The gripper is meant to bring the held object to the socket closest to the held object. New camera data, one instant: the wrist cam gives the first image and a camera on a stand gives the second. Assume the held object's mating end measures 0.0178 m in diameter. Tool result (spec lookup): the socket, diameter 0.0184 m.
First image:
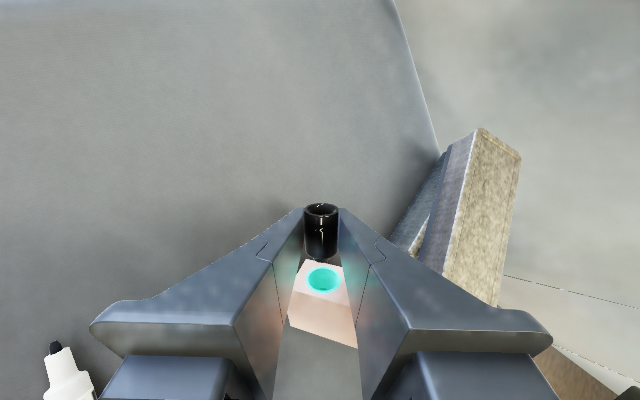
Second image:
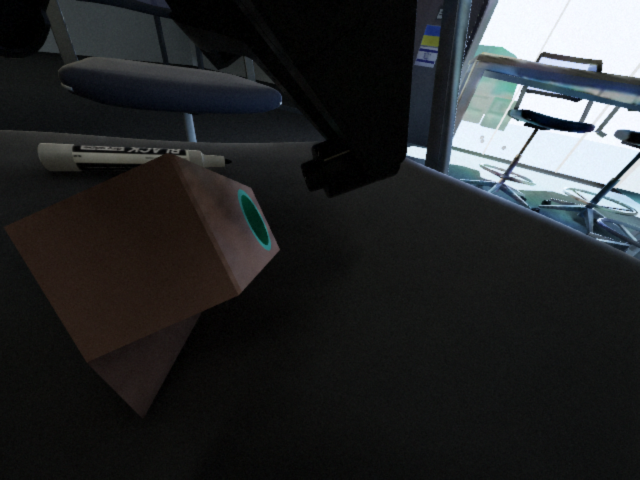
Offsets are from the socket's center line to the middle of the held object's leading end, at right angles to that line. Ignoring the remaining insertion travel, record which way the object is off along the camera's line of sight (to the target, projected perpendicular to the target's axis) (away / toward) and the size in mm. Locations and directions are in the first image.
Toward, 5.7 mm
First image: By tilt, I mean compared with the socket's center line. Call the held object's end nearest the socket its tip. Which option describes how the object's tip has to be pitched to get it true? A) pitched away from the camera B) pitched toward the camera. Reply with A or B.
A
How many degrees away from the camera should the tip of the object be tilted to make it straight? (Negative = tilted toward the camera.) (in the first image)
4.3°
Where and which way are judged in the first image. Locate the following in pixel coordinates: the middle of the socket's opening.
(323, 278)
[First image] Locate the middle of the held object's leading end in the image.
(321, 258)
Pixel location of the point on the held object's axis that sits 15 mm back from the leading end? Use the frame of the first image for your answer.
(321, 234)
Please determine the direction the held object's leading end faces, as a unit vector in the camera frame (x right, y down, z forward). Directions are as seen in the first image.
[0.00, 0.94, 0.34]
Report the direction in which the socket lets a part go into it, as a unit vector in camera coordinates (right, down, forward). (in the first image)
[-0.01, 0.91, 0.41]
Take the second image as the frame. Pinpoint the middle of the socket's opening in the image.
(255, 220)
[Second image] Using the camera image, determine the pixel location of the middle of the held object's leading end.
(304, 178)
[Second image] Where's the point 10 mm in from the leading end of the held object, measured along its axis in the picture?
(333, 168)
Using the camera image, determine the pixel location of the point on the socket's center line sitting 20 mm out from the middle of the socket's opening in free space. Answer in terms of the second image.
(309, 196)
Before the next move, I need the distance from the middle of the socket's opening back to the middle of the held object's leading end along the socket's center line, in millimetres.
20.8
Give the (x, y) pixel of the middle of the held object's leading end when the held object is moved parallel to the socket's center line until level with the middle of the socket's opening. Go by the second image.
(247, 204)
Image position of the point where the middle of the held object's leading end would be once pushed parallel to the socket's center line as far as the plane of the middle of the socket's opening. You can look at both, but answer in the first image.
(321, 286)
